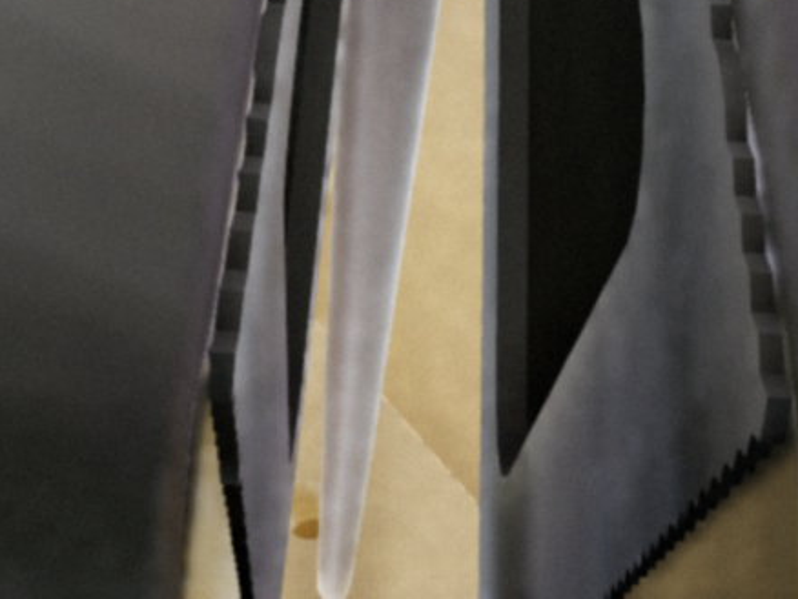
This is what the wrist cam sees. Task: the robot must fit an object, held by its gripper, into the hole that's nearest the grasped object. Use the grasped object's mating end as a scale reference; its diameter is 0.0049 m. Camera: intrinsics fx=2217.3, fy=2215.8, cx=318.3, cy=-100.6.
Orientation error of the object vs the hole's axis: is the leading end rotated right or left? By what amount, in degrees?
1.8° left

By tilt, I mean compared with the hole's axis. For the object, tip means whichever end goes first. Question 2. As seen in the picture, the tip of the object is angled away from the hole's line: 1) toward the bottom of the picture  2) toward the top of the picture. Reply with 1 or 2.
1

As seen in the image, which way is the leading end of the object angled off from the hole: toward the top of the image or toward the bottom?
bottom

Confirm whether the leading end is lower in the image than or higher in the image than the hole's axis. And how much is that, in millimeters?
9.3 mm lower

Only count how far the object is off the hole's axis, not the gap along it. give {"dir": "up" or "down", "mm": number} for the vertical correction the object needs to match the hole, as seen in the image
{"dir": "up", "mm": 9.3}
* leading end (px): (333, 587)
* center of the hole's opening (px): (310, 510)
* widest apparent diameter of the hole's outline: 58 px
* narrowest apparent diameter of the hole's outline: 56 px
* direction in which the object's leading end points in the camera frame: [-0.03, 0.58, 0.81]

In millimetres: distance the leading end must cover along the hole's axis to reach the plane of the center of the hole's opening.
Can't tell exactly from nearly end-on: probably 0 to 19 mm. A side view would help.
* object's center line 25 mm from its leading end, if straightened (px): (334, 567)
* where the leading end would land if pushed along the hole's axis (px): (333, 593)
